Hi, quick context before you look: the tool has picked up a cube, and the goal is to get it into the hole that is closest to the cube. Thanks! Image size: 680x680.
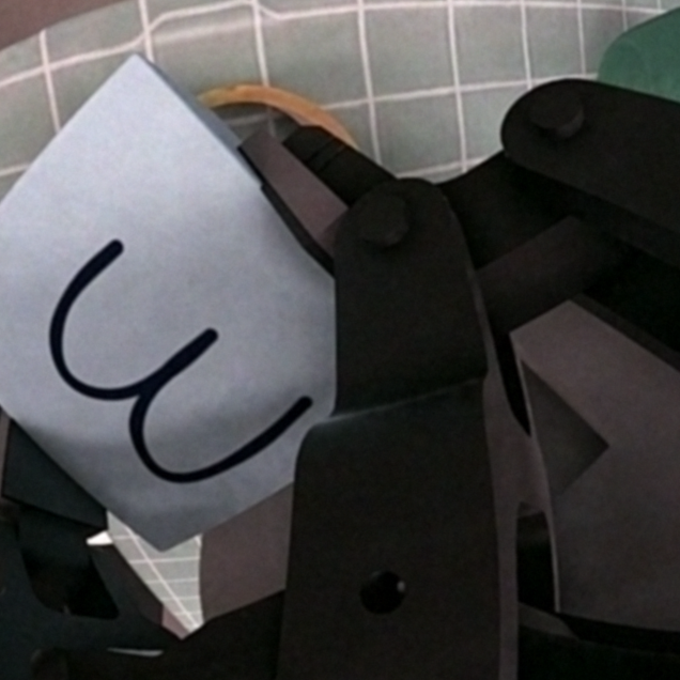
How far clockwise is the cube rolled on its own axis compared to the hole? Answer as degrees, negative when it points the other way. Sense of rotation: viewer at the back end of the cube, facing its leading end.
-0.6
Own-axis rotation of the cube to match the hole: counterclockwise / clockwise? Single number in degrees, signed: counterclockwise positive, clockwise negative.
-0.6
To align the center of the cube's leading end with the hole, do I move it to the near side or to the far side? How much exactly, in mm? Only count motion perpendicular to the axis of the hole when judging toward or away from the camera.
Near side, 20 mm
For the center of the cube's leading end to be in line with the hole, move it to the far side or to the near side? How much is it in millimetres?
Near side, 20 mm
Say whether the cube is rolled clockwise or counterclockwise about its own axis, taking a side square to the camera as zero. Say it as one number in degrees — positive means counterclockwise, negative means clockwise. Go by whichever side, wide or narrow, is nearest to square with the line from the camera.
-20.4
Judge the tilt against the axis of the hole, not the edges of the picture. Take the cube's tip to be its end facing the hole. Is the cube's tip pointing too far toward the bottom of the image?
Yes
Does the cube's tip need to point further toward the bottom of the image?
No
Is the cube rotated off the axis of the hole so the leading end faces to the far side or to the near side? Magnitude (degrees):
Near side, 11.8 deg
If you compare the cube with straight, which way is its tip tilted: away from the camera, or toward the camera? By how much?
Toward the camera, 11.8 degrees
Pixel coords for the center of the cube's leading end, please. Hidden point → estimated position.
(286, 396)
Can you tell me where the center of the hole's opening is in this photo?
(413, 440)
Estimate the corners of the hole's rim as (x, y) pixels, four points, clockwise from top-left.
(290, 426), (448, 281), (619, 436), (342, 635)
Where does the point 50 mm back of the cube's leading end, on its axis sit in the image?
(141, 246)
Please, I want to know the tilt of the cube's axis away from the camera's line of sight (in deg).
69.2 deg
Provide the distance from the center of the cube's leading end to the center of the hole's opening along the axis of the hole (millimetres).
25 mm
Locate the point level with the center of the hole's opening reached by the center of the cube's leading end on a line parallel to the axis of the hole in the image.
(350, 437)
